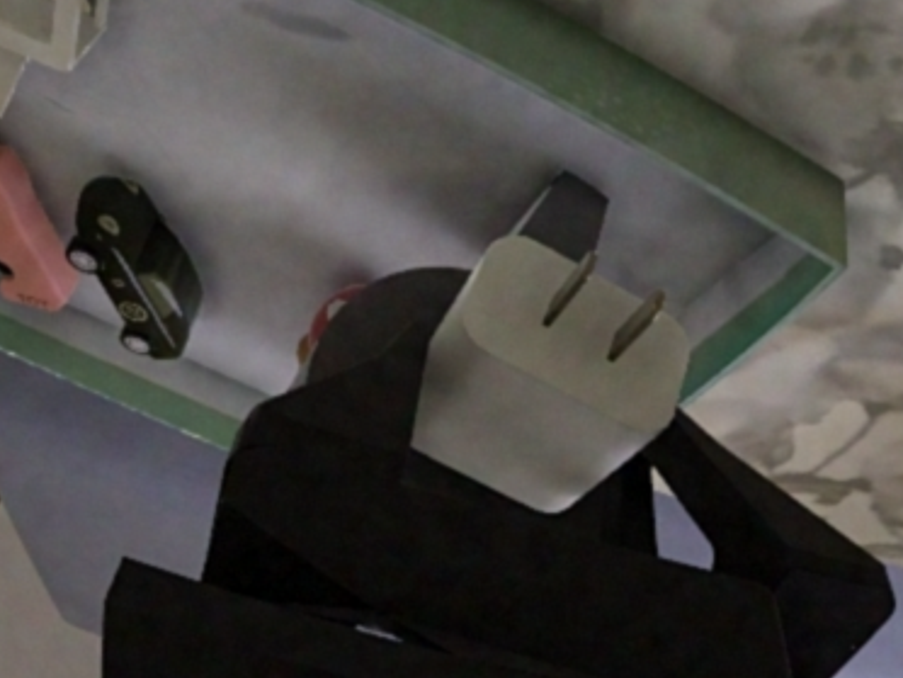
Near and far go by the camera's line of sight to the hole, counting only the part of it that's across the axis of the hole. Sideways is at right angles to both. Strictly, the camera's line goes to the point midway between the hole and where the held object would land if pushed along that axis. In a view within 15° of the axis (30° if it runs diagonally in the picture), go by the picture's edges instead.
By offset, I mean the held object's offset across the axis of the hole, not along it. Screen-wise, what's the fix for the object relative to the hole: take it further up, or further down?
Take it further up on the screen.
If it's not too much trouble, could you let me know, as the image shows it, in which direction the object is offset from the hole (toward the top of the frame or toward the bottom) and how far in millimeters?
Toward the bottom of the frame, 3.7 mm
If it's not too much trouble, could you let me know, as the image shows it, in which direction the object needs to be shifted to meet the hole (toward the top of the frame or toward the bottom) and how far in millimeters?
Toward the top of the frame, 3.7 mm
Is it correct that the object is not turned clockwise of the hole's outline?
Yes
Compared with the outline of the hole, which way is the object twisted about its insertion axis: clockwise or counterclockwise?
It's twisted counterclockwise.
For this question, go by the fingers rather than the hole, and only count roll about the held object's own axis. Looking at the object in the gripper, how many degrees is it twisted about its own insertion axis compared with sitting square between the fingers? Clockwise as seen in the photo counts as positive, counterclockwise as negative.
9°
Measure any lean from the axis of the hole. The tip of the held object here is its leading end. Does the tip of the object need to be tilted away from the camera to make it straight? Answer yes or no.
no
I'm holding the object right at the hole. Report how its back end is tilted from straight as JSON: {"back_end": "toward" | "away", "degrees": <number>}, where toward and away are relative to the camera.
{"back_end": "toward", "degrees": 3}
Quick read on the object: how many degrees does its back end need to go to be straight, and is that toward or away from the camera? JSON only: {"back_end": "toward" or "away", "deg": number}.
{"back_end": "away", "deg": 3}
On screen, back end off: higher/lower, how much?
Higher, 4°
